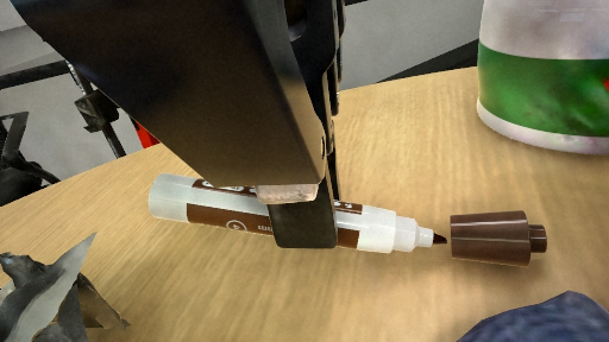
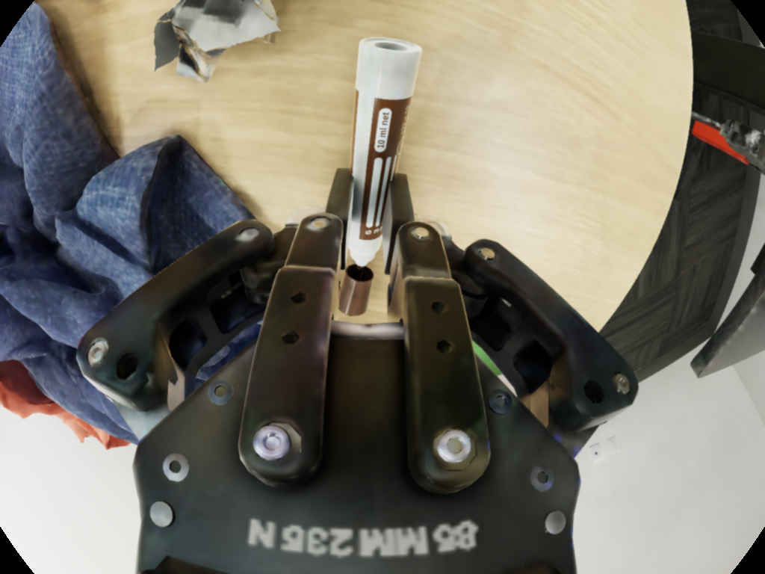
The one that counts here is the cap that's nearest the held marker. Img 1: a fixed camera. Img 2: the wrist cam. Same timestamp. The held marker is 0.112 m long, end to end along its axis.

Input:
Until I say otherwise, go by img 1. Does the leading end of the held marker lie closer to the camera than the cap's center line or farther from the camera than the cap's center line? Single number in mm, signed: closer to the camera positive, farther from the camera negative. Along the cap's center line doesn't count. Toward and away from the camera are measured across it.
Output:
-2.5
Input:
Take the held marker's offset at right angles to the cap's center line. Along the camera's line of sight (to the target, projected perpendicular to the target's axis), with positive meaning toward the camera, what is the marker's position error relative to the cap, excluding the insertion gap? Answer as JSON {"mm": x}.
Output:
{"mm": -2.5}
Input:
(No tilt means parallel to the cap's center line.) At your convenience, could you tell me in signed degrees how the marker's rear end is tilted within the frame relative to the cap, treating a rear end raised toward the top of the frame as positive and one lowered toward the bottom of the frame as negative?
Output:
+8°
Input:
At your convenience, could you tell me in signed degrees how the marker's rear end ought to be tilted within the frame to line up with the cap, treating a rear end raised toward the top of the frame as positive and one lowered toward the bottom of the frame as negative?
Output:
-8°
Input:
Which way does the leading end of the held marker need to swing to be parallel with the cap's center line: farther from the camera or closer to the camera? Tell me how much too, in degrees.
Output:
17° closer
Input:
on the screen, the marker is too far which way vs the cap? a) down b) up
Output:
a
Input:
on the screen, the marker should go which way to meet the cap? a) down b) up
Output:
b
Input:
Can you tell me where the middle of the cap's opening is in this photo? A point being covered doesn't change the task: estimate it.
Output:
[450, 236]
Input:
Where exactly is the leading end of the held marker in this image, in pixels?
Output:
[448, 241]
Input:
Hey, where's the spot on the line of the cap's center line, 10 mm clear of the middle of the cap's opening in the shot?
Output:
[421, 236]
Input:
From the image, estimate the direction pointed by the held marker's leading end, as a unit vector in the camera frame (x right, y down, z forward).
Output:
[0.98, 0.14, -0.11]
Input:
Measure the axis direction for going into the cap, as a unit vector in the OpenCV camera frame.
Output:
[0.93, -0.04, -0.38]
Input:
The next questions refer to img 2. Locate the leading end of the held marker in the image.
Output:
[361, 268]
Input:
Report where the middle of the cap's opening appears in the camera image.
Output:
[359, 272]
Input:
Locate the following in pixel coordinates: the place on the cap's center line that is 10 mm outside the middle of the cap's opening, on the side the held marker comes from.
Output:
[363, 257]
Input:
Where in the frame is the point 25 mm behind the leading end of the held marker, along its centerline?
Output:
[365, 237]
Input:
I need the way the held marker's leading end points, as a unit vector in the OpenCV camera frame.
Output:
[-0.12, 0.53, 0.84]
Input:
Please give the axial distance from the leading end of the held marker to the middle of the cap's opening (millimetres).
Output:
0.9
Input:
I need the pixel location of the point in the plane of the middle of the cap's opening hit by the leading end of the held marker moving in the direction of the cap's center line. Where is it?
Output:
[361, 269]
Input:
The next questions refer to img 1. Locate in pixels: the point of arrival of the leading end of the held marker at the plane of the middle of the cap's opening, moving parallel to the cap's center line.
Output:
[451, 241]
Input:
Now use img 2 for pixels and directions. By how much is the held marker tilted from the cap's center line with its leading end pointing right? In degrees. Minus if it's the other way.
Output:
5
